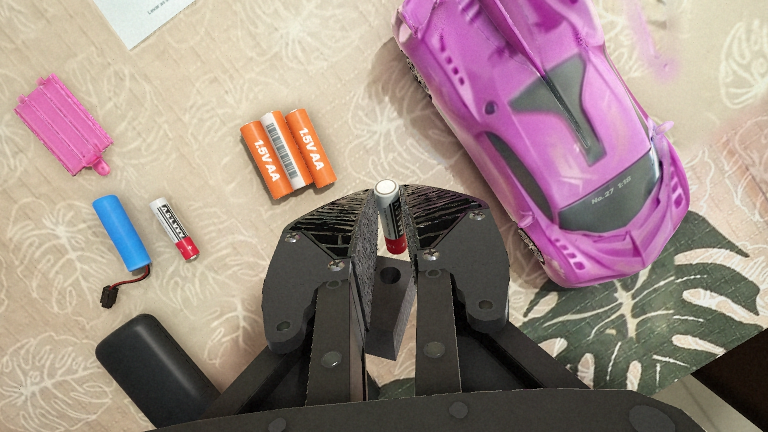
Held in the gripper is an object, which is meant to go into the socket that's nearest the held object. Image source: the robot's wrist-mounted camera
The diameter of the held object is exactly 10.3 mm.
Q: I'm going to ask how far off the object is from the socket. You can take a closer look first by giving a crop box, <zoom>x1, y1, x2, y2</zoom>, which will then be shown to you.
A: <zoom>320, 180, 460, 320</zoom>
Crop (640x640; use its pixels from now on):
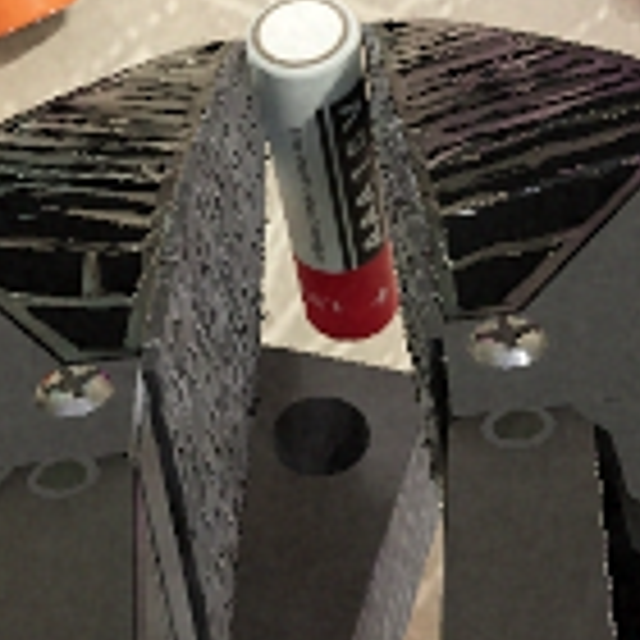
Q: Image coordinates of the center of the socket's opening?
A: (320, 435)
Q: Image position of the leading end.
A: (353, 311)
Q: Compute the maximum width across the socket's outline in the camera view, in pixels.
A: 100
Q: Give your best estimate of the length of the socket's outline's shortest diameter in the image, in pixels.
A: 80
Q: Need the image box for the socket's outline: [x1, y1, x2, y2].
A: [270, 396, 369, 476]
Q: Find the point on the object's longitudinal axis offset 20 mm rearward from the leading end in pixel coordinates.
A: (331, 196)
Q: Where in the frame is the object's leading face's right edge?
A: (399, 305)
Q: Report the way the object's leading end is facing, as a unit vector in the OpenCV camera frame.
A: [0.13, 0.63, 0.76]
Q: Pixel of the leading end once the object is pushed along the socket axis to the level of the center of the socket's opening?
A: (363, 453)
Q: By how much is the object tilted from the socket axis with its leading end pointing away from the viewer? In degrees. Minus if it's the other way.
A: 5
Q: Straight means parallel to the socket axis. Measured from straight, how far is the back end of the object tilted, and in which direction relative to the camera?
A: 5°, toward the camera
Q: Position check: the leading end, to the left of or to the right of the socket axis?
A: Right
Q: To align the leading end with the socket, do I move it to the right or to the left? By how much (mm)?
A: 5 mm left
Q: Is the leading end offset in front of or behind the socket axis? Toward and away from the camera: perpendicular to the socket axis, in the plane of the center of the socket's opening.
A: In front
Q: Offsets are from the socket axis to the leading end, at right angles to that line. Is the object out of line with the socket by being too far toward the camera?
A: Yes
